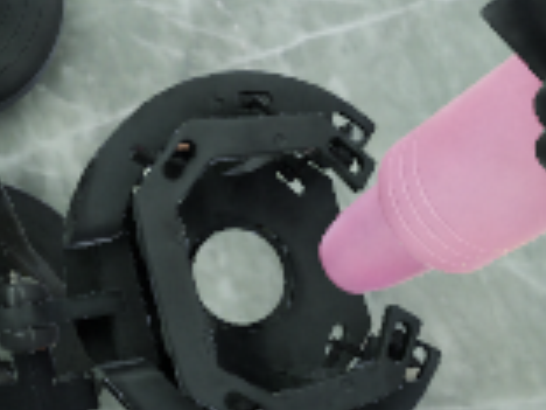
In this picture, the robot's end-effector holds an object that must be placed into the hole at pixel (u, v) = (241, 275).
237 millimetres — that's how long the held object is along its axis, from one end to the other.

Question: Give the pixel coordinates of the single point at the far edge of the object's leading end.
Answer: (374, 259)
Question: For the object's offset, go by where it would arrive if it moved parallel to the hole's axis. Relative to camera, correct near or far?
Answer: Near
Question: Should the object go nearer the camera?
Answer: Yes
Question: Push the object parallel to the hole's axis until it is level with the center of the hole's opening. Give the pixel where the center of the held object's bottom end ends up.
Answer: (270, 272)
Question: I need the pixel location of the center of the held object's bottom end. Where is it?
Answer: (347, 261)
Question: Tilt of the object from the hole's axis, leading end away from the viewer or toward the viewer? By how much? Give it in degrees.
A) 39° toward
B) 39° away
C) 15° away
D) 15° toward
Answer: D
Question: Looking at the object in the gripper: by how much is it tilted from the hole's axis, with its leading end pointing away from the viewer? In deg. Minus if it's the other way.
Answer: -15
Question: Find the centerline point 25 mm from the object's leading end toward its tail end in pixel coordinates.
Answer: (408, 224)
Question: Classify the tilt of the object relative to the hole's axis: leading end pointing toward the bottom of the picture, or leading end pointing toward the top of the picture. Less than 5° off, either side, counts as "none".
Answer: Down
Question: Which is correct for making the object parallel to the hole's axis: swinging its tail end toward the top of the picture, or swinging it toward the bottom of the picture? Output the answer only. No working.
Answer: Down
